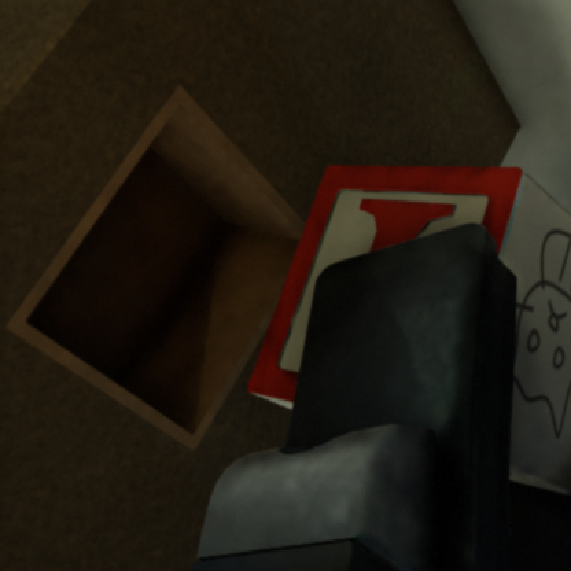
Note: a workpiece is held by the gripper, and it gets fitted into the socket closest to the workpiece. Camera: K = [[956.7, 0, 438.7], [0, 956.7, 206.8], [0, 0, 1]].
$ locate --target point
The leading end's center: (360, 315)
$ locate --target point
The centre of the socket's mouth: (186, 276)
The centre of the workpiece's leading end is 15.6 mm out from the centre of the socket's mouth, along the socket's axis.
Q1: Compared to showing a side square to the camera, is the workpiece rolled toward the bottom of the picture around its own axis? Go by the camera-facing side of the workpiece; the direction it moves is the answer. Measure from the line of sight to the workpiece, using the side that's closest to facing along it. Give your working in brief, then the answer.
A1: Across its leading end, its midline runs from (325, 424) to (394, 214)
Square to the camera, that would run from (344, 428) to (377, 205)
So it's rolled about 14° toward the top of the picture
=> no

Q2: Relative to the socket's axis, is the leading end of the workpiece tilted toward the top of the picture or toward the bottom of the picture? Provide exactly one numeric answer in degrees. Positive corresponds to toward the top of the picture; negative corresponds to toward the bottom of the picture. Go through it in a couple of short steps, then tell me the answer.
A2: Leading end at (360, 315)
20 mm back along its center line: (484, 332)
If it were straight, that would be at (487, 352)
The difference has a component of 18.3 px toward the top of the picture
At about 8.43 px/mm, that's 18.3 / 8.43 = 2.2 mm
Its tail end leans asin(2.2 / 20) = 6° that way, so its leading end points toward the bottom of the picture
=> -6

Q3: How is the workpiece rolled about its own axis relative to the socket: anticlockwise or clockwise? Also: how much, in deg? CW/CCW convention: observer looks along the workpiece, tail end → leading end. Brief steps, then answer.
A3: Across its leading end, its midline runs from (325, 424) to (394, 214)
Matched to the socket, that would run from (312, 417) to (404, 223)
So it's rolled about 10° anticlockwise
=> 10 deg anticlockwise

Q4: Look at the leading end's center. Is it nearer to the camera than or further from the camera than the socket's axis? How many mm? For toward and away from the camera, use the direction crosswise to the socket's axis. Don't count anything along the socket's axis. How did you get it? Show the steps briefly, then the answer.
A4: Leading end at (360, 315), socket at (186, 276)
Gap along the axis ≈ 15.6 mm
Pushed straight in, it lands at (277, 290)
Its miss has a component of 90.1 px further from the camera
Scale that way ≈ 5.41 px/mm
Offset = 90.1 / 5.41 = 16.7 mm
=> 16.7 mm further

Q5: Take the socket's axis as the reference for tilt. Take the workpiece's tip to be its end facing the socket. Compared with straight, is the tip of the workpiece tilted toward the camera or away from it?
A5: The tip is tilted 4° away from the camera.
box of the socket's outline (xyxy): [24, 102, 308, 435]
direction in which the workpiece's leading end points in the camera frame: [-0.79, -0.03, 0.61]
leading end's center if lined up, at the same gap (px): (273, 302)
